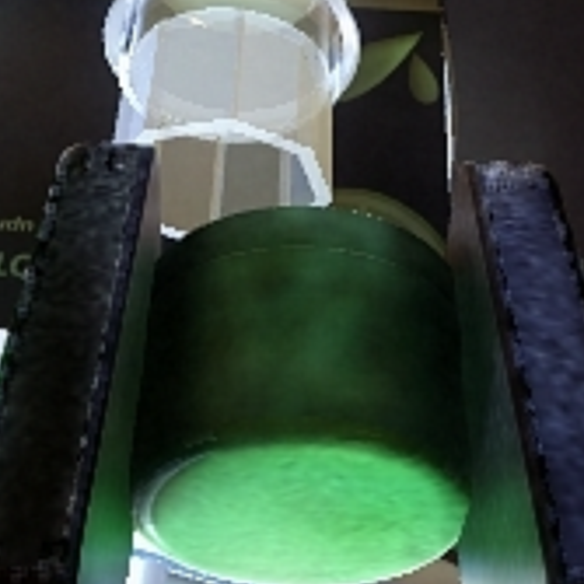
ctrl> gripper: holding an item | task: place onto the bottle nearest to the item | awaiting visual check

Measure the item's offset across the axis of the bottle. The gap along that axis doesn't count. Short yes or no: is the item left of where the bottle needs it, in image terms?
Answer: No
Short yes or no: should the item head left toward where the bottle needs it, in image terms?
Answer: Yes
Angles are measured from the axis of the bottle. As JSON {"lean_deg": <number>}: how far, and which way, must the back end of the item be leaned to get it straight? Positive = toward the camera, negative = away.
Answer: {"lean_deg": -6}
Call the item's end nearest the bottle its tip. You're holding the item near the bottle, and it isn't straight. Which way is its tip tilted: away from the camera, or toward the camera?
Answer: away
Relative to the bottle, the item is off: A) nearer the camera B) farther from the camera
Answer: A
